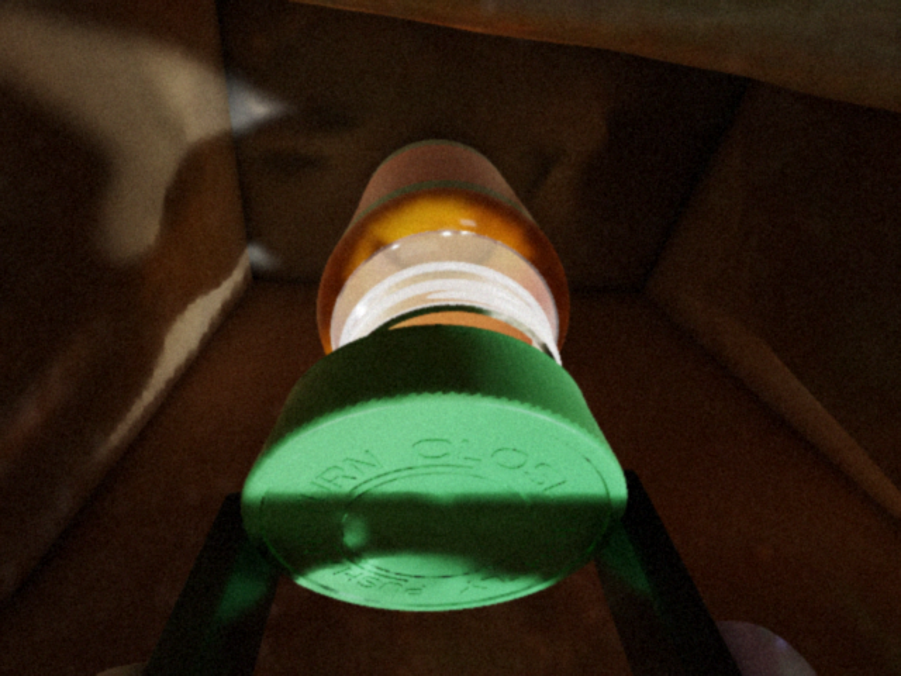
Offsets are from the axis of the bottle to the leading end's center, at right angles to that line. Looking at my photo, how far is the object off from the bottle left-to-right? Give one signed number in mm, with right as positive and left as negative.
-4.2 mm

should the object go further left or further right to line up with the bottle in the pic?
further right

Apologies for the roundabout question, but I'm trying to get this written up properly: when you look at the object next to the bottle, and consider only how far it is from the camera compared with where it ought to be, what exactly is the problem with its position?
It's too close to the camera

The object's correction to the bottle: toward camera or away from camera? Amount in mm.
Away from camera, 2.9 mm.

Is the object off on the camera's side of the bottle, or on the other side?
the camera's side
